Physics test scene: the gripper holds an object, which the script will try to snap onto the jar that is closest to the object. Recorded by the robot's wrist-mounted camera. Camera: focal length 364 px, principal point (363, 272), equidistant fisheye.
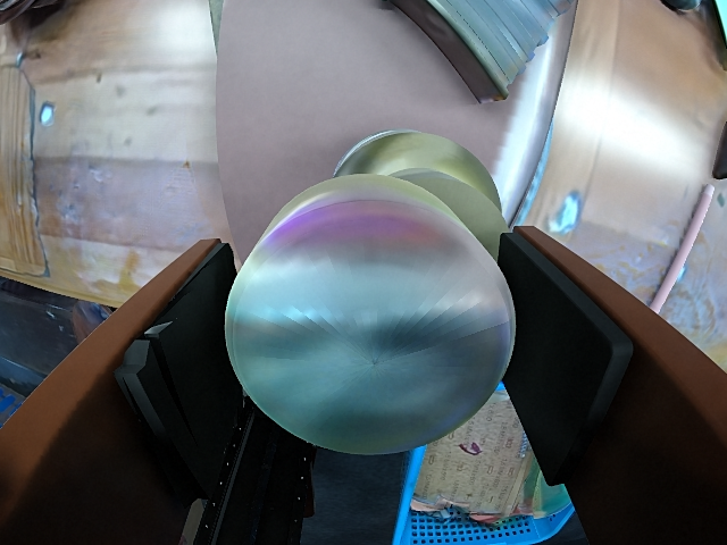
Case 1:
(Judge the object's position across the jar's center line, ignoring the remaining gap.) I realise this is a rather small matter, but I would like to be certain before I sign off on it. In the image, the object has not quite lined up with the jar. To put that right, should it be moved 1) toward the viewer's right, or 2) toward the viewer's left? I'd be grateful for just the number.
1

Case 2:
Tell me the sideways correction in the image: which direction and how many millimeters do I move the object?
Right, 15.4 mm
